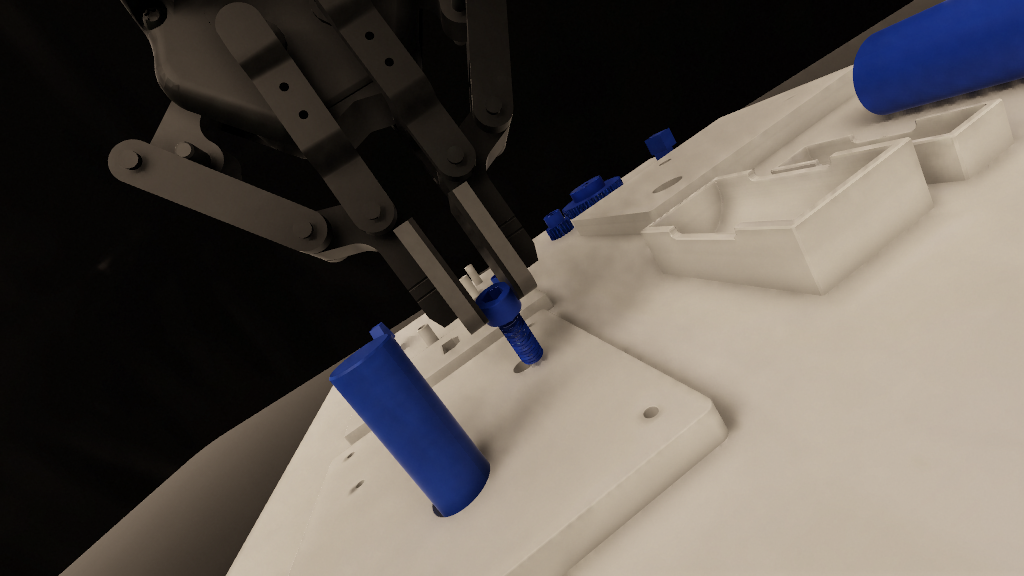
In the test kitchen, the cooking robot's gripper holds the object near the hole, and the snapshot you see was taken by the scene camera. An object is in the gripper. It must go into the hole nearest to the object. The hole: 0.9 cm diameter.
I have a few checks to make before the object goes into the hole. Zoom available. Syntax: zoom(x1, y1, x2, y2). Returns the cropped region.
zoom(450, 260, 590, 400)
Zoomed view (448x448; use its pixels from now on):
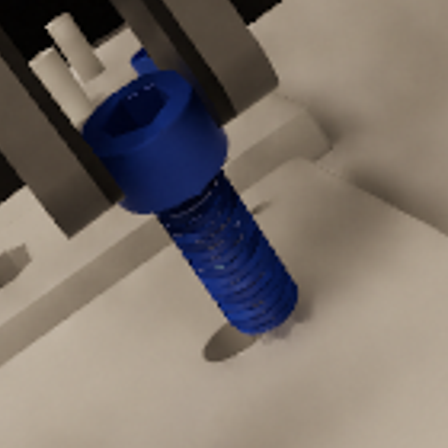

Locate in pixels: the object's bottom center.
(264, 305)

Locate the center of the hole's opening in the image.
(238, 332)

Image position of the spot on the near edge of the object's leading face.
(278, 325)

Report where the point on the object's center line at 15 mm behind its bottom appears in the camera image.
(198, 207)

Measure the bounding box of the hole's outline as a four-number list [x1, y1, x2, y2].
[203, 306, 273, 360]

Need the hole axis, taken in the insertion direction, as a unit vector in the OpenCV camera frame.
[0.53, 0.81, 0.23]

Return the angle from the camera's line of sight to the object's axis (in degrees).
53

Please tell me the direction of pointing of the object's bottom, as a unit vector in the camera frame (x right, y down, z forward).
[0.47, 0.75, 0.47]

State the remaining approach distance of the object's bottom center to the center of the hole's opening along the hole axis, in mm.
2.4 mm

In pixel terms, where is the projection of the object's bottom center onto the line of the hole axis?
(226, 315)

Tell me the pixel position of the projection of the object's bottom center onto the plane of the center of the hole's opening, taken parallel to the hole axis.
(276, 323)

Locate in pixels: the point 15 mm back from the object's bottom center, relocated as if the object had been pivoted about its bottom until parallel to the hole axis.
(189, 194)

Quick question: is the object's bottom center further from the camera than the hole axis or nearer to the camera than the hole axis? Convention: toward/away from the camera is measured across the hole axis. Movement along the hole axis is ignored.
Nearer

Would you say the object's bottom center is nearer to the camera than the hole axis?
Yes

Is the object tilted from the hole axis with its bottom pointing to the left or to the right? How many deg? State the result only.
0°

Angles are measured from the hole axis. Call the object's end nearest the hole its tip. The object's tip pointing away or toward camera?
away

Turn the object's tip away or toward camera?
toward
